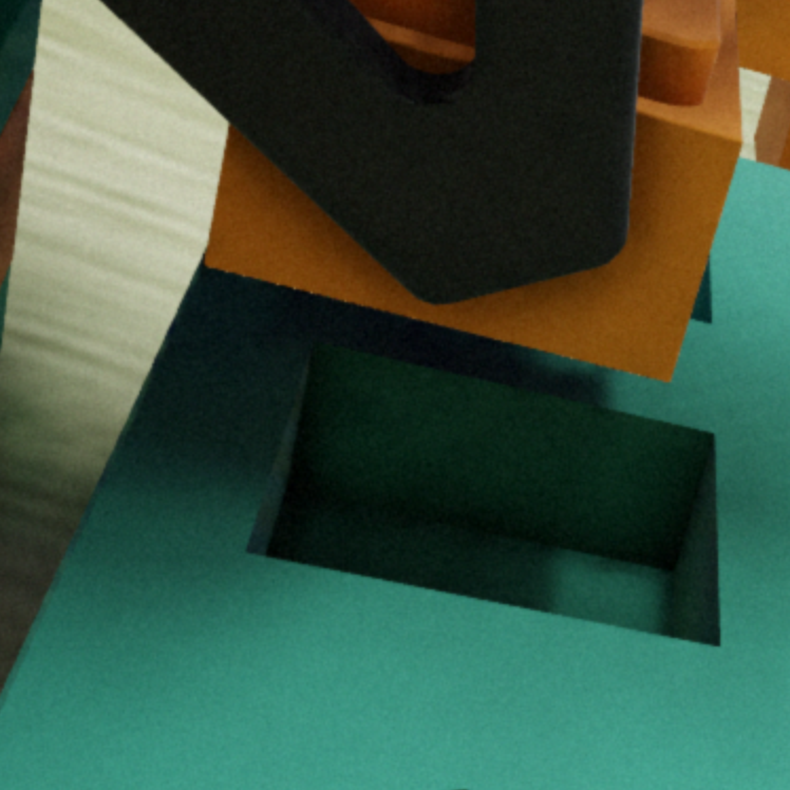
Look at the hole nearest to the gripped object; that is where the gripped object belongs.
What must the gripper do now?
Shift the gripped object 7.2 mm to the right and 8.3 mm toward the viewer. Then push it straight in.
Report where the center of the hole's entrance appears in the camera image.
[506, 486]
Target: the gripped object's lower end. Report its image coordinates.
[464, 235]
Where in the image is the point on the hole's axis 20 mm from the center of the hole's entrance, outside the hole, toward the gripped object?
[564, 253]
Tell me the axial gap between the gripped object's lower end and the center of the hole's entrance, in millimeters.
15.8 mm
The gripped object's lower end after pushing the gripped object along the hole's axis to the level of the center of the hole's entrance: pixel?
[424, 413]
